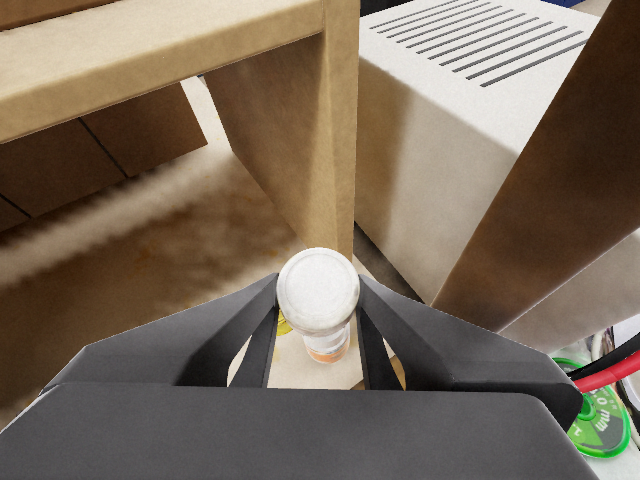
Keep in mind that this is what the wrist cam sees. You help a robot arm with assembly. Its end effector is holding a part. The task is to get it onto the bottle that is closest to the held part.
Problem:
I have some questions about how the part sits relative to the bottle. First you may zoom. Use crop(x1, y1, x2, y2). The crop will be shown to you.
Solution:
crop(220, 250, 420, 450)
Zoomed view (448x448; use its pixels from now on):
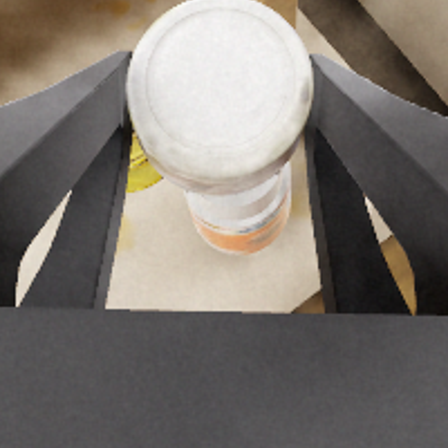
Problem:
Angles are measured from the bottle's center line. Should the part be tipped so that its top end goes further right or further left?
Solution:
left
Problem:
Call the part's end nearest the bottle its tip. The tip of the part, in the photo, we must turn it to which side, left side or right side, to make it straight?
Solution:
right
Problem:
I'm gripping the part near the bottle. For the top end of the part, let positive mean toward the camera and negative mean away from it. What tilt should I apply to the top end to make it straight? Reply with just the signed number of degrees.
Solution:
-7
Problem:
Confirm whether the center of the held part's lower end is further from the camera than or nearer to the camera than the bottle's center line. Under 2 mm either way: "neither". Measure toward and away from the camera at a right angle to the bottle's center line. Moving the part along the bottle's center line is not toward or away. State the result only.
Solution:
nearer
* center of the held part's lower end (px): (219, 104)
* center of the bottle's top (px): (233, 154)
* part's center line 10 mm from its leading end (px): (219, 85)
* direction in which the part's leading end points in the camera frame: [-0.01, 0.49, 0.87]
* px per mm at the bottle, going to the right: 4.1
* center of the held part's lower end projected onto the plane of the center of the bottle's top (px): (234, 182)
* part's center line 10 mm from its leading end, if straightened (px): (214, 79)
